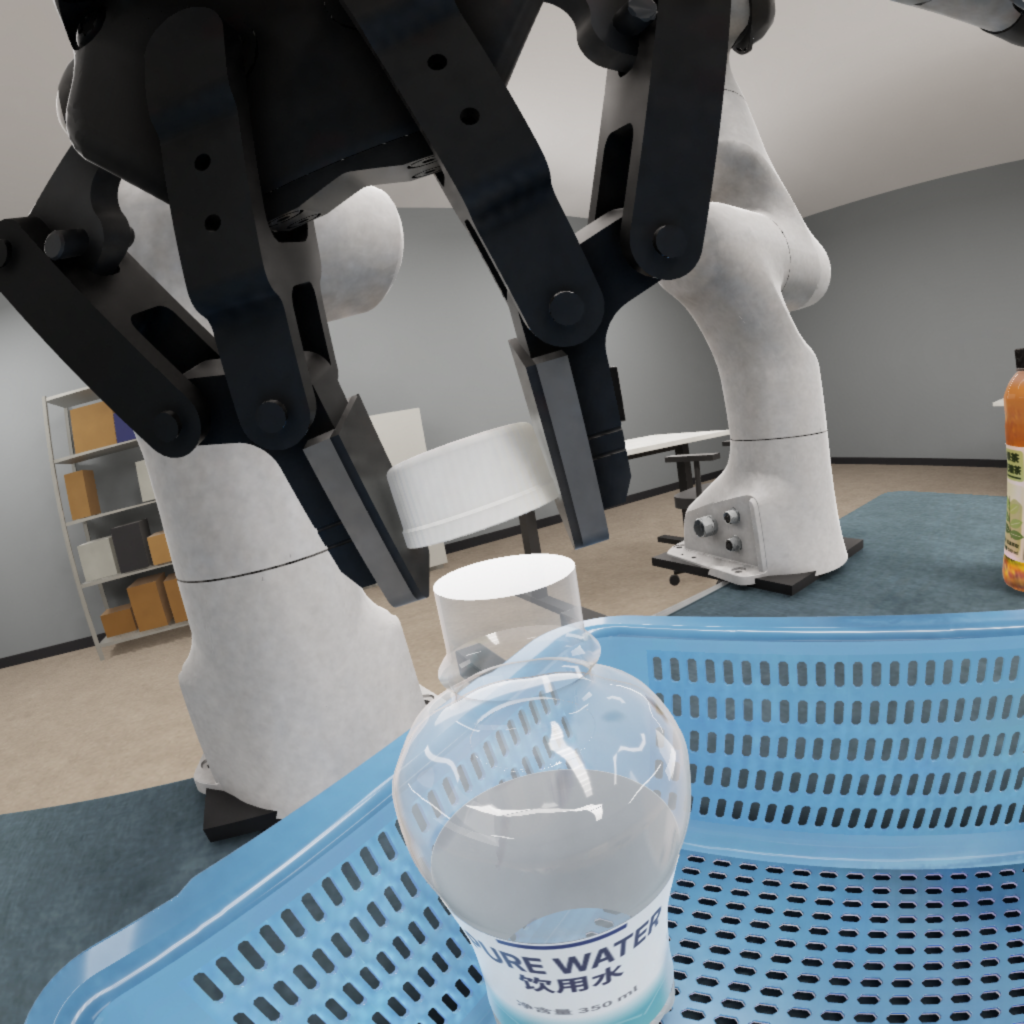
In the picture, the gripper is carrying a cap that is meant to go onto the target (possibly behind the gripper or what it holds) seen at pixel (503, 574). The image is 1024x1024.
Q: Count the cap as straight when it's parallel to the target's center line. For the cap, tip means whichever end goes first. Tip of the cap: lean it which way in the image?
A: Left

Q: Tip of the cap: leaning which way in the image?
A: Right

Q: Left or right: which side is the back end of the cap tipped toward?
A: Left

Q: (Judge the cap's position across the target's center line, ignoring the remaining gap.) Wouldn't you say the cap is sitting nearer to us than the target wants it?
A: No

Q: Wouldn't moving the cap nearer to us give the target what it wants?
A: Yes

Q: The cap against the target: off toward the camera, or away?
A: away

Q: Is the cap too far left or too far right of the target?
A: left

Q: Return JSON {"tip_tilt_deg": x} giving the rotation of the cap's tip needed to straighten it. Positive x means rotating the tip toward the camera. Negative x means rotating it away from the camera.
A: {"tip_tilt_deg": -4}

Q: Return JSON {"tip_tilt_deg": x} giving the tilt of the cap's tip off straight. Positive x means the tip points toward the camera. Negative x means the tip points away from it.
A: {"tip_tilt_deg": 4}
